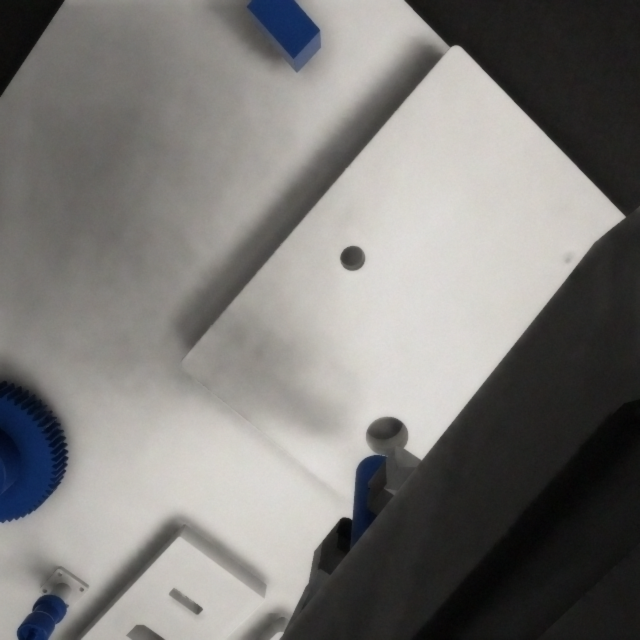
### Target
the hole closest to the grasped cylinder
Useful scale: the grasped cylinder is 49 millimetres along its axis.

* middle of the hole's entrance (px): [386, 436]
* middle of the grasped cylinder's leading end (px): [377, 474]
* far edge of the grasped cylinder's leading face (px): [382, 494]
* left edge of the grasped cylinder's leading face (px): [356, 478]
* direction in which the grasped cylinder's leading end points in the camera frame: [0.11, -0.18, 0.98]
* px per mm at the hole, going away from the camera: 2.3
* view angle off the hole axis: 28 degrees
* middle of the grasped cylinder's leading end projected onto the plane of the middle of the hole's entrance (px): [372, 446]

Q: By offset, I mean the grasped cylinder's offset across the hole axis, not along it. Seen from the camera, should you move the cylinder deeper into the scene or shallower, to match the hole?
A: Shallower

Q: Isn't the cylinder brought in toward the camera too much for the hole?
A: No

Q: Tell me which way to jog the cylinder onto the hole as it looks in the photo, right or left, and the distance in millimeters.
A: Right, 6.4 millimeters

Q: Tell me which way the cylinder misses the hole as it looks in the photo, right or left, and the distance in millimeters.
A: Left, 6.4 millimeters

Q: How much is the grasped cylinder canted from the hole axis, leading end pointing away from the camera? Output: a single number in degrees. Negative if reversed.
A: 4
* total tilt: 6 degrees
